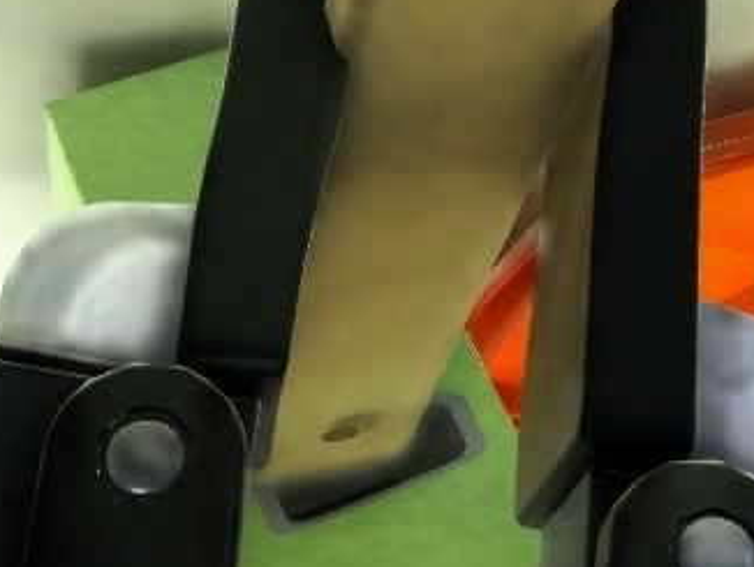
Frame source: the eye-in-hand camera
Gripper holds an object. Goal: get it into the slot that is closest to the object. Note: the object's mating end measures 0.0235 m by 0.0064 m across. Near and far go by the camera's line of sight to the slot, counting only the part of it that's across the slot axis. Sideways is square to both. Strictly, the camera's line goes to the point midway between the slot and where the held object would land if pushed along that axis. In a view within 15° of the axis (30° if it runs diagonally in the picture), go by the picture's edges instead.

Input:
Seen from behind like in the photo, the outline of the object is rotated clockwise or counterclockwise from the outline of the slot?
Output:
clockwise
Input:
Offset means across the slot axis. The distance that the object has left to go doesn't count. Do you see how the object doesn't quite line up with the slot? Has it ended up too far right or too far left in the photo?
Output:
It's ended up too far left.
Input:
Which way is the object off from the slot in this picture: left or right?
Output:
left
